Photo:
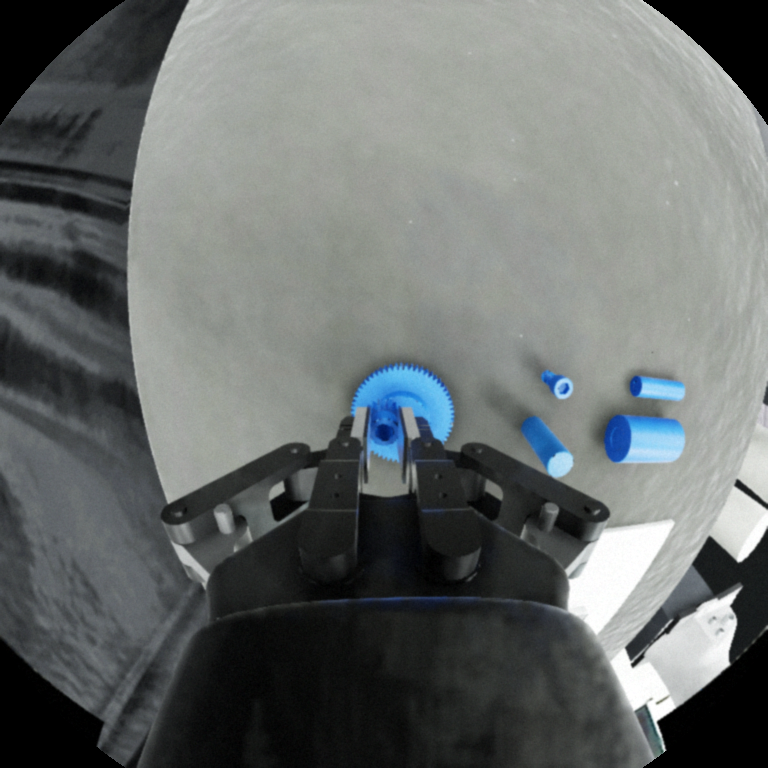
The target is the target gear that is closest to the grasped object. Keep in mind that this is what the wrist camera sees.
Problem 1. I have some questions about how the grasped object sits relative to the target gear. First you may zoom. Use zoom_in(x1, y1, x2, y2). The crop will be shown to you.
zoom_in(310, 330, 490, 510)
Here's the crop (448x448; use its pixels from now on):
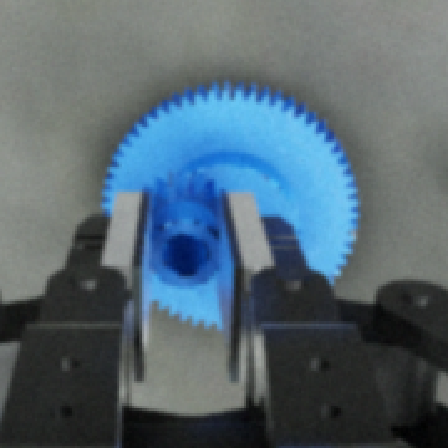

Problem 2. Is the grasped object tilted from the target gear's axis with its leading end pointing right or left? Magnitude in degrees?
left, 7.3 degrees

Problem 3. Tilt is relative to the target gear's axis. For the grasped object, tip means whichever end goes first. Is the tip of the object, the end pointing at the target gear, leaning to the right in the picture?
No

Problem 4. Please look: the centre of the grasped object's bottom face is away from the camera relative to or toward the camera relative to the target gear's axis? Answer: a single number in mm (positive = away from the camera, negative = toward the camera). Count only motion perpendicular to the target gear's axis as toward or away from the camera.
-3

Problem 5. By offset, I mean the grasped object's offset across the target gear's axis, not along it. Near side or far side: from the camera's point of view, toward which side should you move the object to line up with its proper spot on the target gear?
Far side
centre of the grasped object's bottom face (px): x=182, y=215
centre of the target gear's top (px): x=227, y=234
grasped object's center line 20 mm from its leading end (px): x=185, y=254
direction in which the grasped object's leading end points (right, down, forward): [-0.03, -0.29, 0.96]
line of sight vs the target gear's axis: 23.5 degrees
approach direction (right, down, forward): [0.10, -0.28, 0.96]
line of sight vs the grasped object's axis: 22.8 degrees
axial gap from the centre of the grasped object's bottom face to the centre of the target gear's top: 3 mm
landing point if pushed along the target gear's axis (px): x=184, y=211
